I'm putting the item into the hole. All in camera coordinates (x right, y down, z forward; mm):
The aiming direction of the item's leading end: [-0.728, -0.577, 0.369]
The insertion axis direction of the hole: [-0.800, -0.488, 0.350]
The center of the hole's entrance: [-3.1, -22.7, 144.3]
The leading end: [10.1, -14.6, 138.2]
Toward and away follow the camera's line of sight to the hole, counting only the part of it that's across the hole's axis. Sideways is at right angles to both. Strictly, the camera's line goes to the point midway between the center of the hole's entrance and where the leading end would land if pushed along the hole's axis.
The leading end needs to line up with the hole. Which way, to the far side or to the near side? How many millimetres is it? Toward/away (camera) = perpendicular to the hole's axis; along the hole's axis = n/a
Far side, 0.3 mm

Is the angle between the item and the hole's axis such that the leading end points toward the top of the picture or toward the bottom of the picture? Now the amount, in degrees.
Up, 6.3°

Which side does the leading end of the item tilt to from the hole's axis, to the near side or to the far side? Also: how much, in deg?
Far side, 2.2°
